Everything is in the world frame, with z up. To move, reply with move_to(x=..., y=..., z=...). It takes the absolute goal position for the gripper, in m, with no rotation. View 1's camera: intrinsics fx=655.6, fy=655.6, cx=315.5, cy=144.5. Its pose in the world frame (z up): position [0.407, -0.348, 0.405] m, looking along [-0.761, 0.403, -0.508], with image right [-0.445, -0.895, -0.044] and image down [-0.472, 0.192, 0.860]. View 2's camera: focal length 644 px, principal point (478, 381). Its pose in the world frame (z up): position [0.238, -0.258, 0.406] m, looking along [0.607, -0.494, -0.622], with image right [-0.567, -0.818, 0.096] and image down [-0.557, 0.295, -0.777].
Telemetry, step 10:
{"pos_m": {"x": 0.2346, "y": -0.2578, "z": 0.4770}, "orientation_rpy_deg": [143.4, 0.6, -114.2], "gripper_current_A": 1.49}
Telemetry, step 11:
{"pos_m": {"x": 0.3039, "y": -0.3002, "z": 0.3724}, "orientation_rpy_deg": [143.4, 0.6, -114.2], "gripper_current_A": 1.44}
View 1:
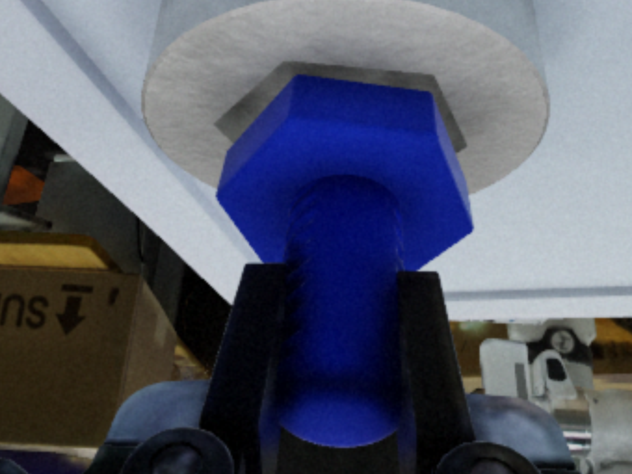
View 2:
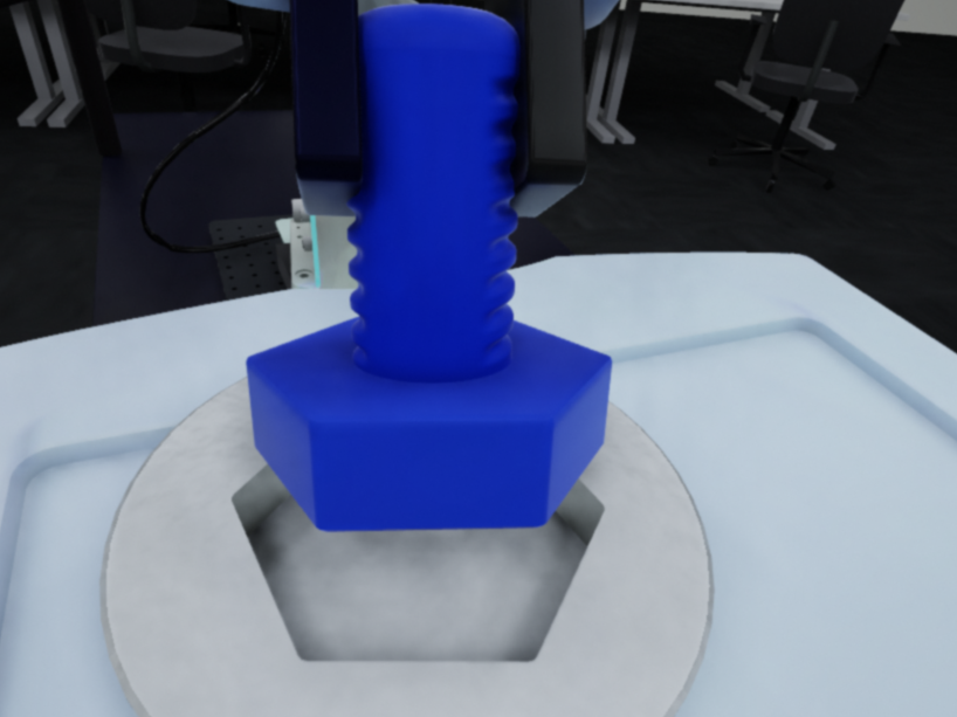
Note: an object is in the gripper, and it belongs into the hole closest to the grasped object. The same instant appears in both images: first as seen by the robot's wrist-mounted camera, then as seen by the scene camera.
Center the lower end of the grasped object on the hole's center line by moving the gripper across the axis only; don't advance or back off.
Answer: move_to(x=0.3020, y=-0.2979, z=0.3724)
